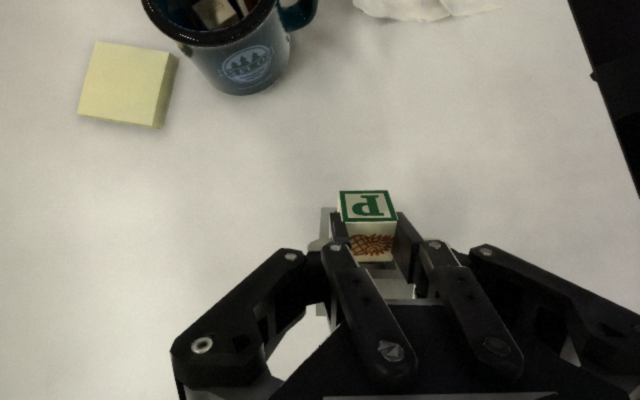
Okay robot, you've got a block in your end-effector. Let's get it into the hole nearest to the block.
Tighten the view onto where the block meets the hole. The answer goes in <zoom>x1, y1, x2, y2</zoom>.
<zoom>310, 180, 450, 320</zoom>
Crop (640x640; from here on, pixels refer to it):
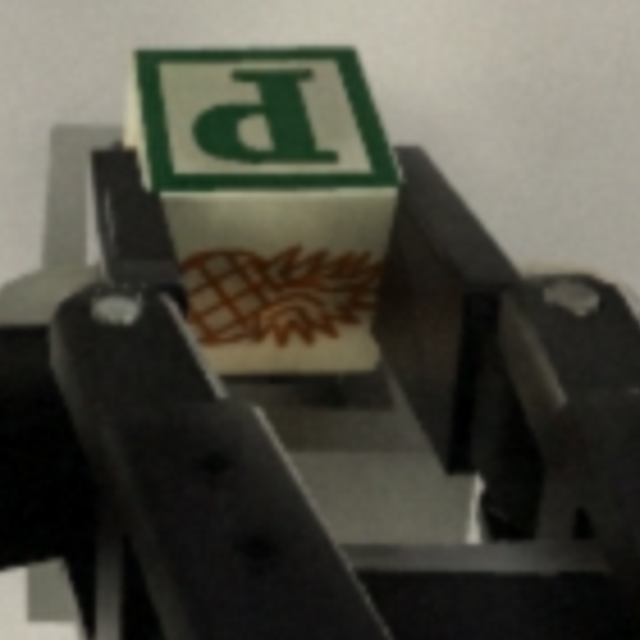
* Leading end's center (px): (240, 293)
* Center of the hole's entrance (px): (243, 335)
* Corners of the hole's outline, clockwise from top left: (114, 273), (350, 277), (397, 410), (117, 404)
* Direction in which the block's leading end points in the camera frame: [0.00, 0.81, 0.58]
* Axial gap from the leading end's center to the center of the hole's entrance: 5.3 mm
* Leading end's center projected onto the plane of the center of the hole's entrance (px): (238, 329)
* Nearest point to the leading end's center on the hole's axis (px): (245, 300)

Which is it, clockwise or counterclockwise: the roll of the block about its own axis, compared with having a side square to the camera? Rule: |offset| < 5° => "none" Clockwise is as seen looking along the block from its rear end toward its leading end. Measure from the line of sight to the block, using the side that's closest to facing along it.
Counterclockwise

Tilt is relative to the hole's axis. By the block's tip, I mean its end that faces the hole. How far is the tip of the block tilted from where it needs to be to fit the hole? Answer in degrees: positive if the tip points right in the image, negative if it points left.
-2°

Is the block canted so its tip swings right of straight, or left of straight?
Left

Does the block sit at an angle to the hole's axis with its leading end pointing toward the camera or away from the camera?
Away

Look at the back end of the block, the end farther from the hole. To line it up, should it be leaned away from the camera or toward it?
Away
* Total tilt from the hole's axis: 15°
